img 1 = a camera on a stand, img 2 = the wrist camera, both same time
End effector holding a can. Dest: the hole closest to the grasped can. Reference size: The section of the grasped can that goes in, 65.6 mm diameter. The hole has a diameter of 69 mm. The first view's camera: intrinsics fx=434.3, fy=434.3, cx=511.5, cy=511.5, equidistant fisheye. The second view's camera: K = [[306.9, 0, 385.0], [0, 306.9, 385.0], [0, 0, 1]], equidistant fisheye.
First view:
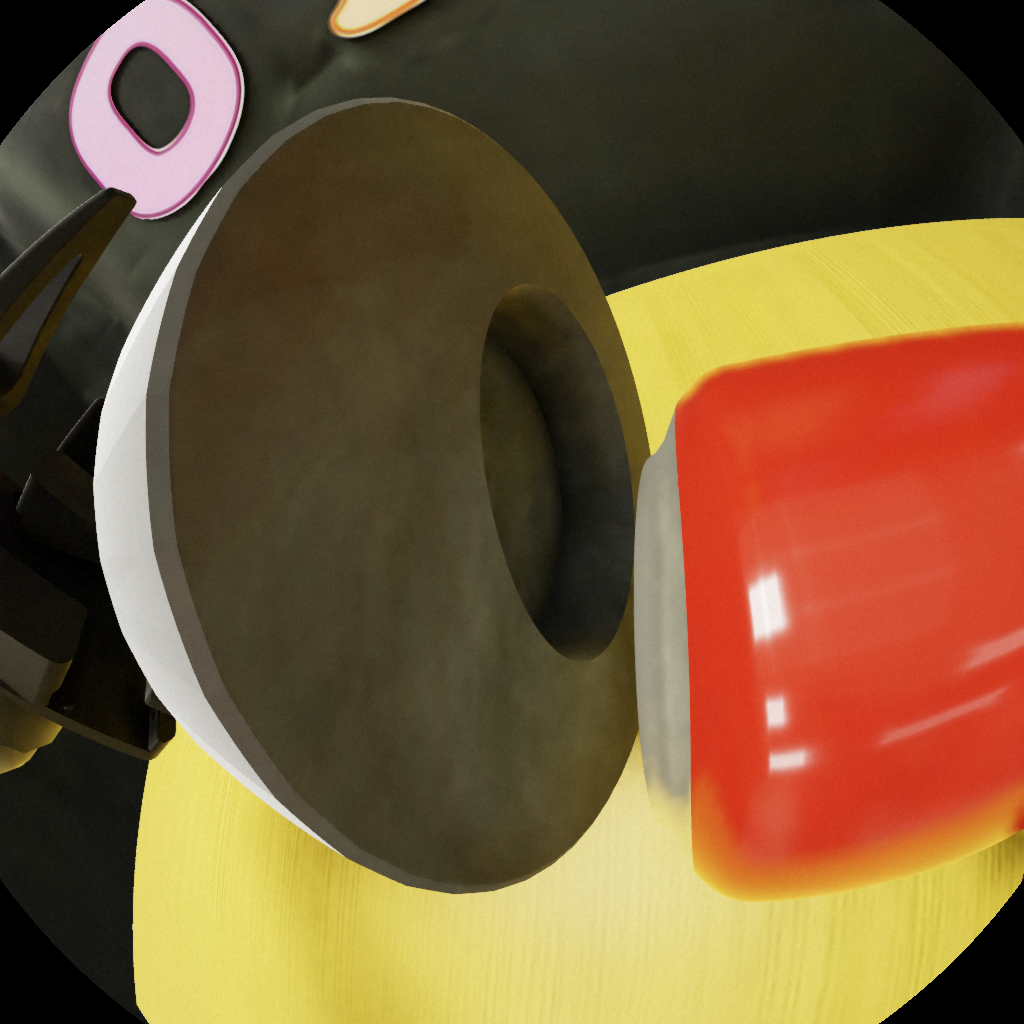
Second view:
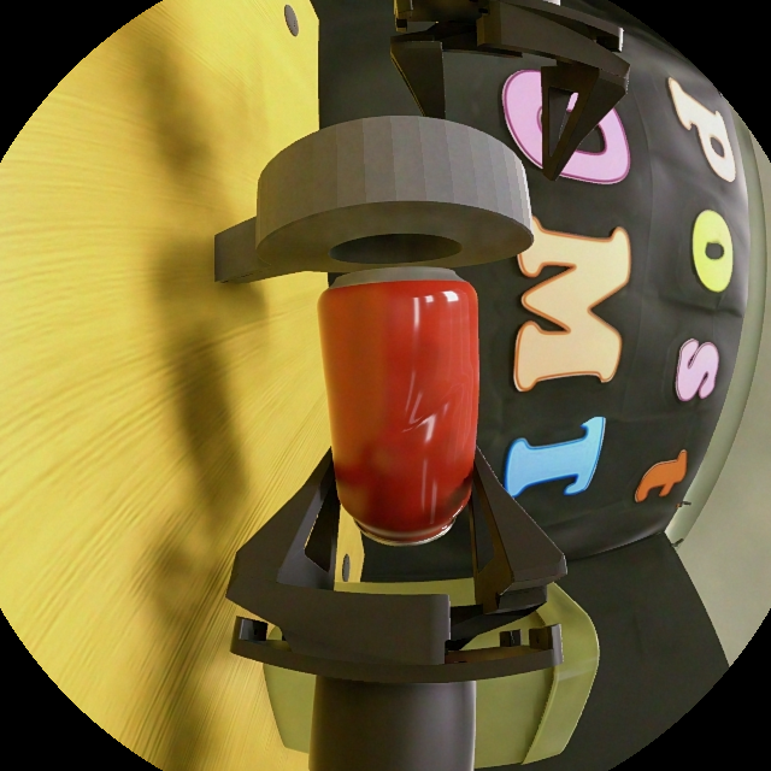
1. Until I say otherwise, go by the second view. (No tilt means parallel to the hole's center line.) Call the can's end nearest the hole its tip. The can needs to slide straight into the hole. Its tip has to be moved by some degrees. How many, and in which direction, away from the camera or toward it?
2.8 degrees, away from the camera.

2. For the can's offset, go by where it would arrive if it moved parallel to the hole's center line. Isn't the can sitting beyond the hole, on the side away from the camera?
No

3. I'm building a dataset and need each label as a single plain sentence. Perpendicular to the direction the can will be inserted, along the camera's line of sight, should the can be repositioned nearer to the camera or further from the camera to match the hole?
It should be repositioned further from the camera.

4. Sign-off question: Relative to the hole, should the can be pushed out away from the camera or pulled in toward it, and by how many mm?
Out away from the camera, 32.8 mm
